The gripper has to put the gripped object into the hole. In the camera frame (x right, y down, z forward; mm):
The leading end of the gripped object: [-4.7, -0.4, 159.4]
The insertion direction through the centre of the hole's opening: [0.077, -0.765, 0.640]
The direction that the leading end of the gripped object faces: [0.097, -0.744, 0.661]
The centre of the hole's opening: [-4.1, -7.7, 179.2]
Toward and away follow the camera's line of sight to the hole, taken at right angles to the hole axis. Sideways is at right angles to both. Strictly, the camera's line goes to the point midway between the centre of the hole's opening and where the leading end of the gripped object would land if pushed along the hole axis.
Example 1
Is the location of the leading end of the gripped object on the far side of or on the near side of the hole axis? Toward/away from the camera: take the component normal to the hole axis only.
Near side
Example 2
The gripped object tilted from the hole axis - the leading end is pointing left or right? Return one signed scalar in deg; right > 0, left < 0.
+1
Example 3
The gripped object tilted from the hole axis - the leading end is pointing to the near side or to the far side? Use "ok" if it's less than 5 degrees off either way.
ok
